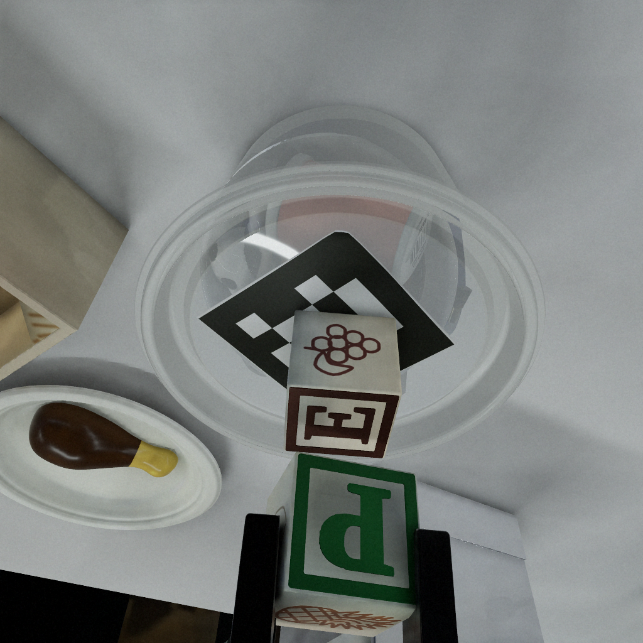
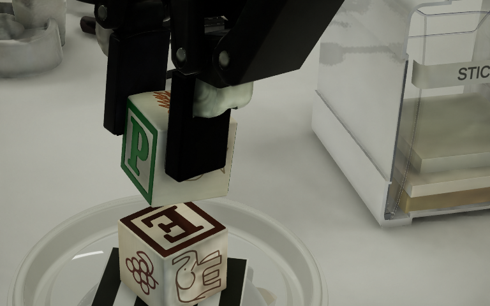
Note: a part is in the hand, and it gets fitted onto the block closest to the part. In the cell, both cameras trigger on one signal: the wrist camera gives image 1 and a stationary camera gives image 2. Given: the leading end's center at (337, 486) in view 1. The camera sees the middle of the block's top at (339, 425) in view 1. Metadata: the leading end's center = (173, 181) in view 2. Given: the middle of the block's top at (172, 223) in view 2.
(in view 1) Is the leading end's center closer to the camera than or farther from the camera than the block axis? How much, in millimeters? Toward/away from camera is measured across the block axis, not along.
0.4 mm farther
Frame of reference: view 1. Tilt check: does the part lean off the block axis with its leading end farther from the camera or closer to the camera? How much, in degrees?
7° closer
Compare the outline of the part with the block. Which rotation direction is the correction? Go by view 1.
Counterclockwise
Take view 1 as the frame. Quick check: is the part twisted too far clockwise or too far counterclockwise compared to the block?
clockwise
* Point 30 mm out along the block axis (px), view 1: (337, 530)
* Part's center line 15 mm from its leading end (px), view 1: (336, 548)
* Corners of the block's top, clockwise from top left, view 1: (286, 385), (403, 394), (385, 460), (282, 452)
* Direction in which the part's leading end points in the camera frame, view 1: [0.05, -0.76, 0.64]
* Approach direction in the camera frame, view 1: [0.04, -0.68, 0.73]
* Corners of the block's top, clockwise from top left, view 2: (116, 219), (180, 191), (229, 227), (163, 259)
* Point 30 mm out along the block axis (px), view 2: (172, 154)
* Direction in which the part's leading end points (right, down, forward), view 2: [-0.13, 0.88, 0.45]
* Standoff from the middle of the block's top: 18.2 mm
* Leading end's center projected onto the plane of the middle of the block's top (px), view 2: (173, 222)
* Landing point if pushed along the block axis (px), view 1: (339, 426)
